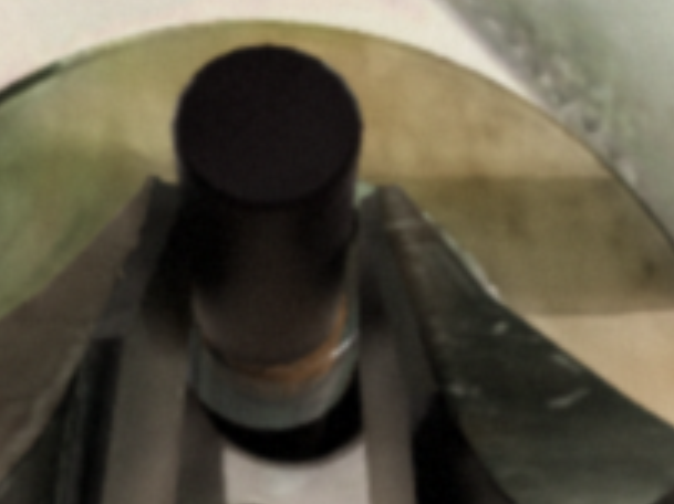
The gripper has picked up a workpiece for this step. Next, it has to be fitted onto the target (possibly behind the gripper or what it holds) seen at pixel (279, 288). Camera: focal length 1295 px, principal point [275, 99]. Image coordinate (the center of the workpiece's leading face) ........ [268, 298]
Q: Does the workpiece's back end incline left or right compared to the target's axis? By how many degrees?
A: left, 4 degrees

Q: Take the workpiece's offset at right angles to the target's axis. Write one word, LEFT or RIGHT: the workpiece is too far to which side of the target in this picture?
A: LEFT

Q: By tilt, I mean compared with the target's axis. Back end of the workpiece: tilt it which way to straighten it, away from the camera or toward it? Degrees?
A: Away from the camera, 7°

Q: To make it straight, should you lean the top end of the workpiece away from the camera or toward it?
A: away

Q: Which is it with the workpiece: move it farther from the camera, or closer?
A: Move it farther from the camera, 5 mm.

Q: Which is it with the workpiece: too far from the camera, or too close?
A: Too close to the camera, 5 mm.
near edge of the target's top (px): [262, 374]
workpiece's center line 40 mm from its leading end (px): [267, 146]
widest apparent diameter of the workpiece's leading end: 147 px
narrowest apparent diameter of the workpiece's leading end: 138 px
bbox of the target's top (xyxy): [186, 207, 373, 375]
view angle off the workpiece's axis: 21 degrees
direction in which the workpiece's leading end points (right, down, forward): [0.00, 0.50, 0.87]
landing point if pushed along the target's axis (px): [264, 318]
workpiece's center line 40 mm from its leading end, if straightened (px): [304, 108]
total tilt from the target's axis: 8 degrees
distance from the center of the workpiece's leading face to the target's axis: 5 mm
